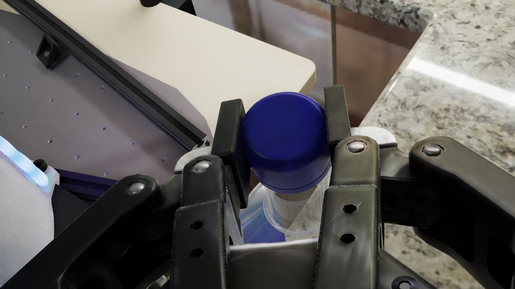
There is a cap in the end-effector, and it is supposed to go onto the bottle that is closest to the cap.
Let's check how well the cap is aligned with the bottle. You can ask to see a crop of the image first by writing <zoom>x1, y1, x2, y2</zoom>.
<zoom>240, 110, 400, 270</zoom>
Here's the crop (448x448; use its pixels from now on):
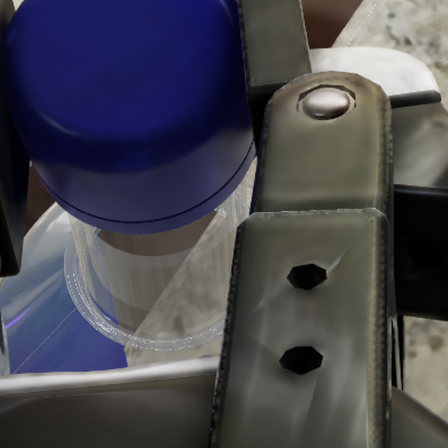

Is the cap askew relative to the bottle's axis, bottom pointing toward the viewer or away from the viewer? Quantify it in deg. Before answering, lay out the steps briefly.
If it were straight, the cap would be seen about 33° from end-on
It's seen about 28° from end-on
Its top leans 33 - 28 = 5° toward the viewer, so its bottom points away from the viewer
=> 5° away

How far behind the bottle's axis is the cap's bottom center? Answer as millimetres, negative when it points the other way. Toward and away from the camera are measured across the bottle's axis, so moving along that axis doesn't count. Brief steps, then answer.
Bottom at (143, 129), bottle at (155, 186)
Gap along the axis ≈ 14.4 mm
Pushed straight on, it lands at (152, 185)
Its miss has a component of 1.7 px away from the viewer
Scale that way ≈ 6.2 px/mm
Offset = 1.7 / 6.2 = 0.3 mm
=> 0.3

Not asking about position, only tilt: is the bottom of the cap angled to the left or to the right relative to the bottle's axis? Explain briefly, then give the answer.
Bottom at (143, 129)
20 mm back along its center line: (121, 53)
If it were straight, that would be at (128, 38)
The difference has a component of 8.6 px to the left
At about 8.49 px/mm, that's 8.6 / 8.49 = 1.0 mm
Its top leans asin(1.0 / 20) = 3° that way, so its bottom points to the right
=> right

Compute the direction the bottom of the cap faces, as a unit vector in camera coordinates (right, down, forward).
[0.18, 0.47, 0.86]

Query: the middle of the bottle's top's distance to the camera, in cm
19.6 cm

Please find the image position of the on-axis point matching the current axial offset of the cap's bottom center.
(145, 130)
